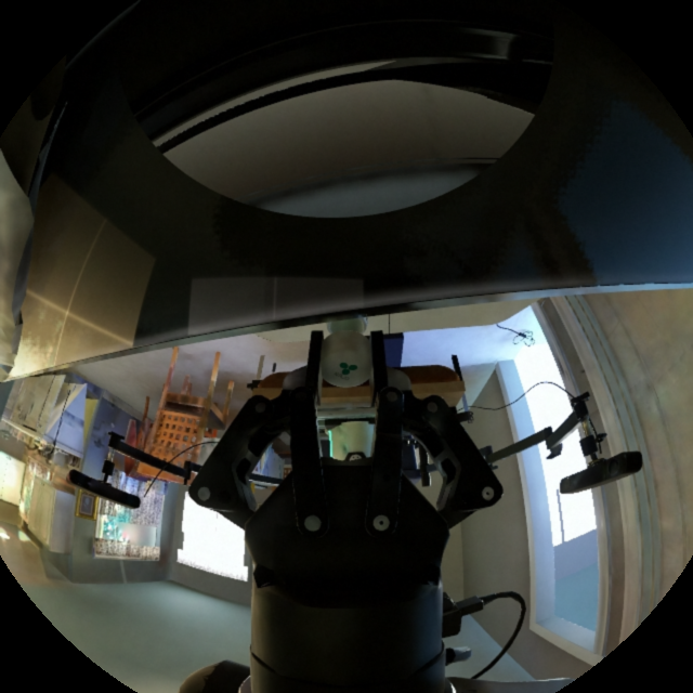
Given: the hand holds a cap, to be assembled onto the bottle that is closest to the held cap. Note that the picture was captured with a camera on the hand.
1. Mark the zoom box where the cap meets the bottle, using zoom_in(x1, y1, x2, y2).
zoom_in(300, 280, 410, 390)
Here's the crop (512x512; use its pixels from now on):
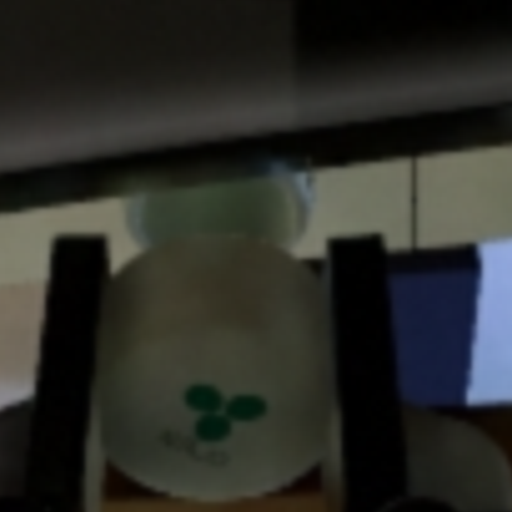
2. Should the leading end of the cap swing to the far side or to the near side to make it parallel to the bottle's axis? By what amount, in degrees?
13° to the near side
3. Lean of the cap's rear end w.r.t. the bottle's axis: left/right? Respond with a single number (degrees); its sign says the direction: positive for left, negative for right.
0
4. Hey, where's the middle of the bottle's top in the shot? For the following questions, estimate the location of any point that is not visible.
(217, 219)
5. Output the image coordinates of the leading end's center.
(214, 321)
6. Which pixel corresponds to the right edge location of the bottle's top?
(311, 219)
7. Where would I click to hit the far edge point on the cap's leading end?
(215, 404)
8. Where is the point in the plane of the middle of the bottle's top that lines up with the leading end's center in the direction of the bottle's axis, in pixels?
(214, 218)
